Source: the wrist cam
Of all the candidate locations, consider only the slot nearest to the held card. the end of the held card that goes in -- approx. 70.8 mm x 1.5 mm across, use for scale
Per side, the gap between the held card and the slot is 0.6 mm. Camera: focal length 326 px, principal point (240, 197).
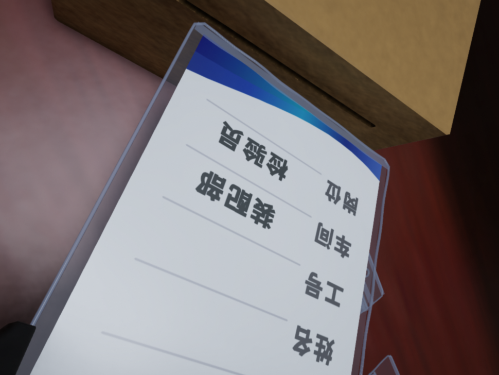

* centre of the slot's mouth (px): (285, 68)
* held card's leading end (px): (307, 100)
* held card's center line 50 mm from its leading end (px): (257, 274)
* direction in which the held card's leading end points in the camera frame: [0.29, -0.87, 0.40]
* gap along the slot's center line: 7.5 mm
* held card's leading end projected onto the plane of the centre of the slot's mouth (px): (314, 77)
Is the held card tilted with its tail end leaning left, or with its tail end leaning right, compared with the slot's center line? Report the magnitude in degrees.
right, 1°
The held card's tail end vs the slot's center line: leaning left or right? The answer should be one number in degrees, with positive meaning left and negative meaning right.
-1
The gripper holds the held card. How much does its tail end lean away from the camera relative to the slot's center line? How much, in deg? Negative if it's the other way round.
-13
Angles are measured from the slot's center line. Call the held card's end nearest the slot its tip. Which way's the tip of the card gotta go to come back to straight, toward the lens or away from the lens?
Toward
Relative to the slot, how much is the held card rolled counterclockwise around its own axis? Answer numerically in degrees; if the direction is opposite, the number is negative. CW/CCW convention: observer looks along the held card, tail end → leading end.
-1
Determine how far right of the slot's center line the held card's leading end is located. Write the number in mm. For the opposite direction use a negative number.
8.5
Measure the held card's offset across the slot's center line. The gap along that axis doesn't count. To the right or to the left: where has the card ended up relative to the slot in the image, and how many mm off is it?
To the right, 8.5 mm
